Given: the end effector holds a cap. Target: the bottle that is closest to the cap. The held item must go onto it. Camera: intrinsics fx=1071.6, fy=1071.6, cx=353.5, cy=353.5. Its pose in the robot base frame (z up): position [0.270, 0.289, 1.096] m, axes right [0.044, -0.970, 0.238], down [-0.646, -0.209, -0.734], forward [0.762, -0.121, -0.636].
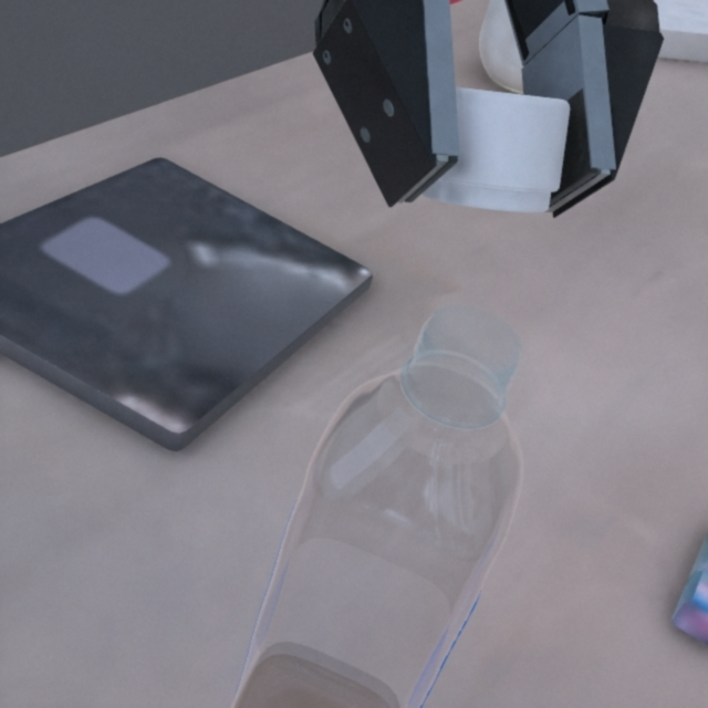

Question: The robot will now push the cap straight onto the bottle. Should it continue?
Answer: No. Swing the cap's rear end 13° right and 23° closer to the camera, pivoting on its leading end. Move the cap 10 mm right and 4 mm farther from the camera. Then push it straight on.
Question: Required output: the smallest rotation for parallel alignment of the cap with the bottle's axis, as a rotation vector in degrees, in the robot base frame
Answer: [7, -26, 0]
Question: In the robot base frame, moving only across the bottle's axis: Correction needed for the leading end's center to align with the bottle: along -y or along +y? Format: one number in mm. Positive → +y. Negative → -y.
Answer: -10
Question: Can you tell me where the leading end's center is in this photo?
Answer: [484, 202]
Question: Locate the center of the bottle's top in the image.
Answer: [472, 343]
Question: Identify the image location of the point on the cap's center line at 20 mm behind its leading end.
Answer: [497, 113]
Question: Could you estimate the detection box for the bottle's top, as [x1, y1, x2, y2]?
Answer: [421, 309, 521, 379]
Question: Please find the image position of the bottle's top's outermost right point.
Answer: [521, 362]
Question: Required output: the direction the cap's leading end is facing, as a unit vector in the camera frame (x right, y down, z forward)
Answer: [-0.11, 0.96, 0.25]
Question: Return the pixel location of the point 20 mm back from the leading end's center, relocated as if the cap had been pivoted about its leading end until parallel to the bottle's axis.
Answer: [513, 126]
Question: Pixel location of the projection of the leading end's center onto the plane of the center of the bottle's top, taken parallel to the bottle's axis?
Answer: [432, 337]
